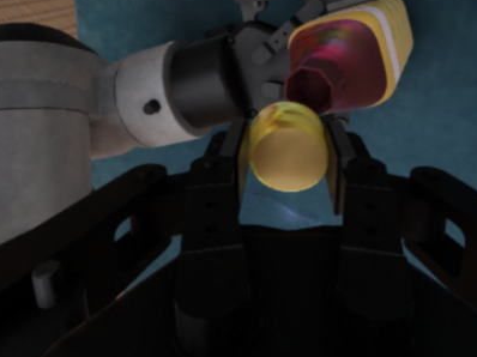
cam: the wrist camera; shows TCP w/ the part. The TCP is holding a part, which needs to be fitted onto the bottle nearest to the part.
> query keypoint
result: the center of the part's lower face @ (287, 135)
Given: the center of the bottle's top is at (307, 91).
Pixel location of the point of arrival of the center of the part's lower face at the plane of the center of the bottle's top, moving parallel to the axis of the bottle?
(305, 115)

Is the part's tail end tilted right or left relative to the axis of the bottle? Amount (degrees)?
23° right

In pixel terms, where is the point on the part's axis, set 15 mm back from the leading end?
(287, 150)

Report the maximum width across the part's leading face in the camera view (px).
74

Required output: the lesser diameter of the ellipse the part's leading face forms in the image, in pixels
66

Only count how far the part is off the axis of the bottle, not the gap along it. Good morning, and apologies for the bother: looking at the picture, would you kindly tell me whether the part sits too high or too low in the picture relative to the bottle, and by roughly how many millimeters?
Too low, by 13 mm

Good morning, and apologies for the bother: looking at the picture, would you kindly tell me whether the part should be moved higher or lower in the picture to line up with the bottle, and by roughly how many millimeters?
Higher, by 13 mm

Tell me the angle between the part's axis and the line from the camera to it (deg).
25

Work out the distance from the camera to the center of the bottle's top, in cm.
18.7 cm
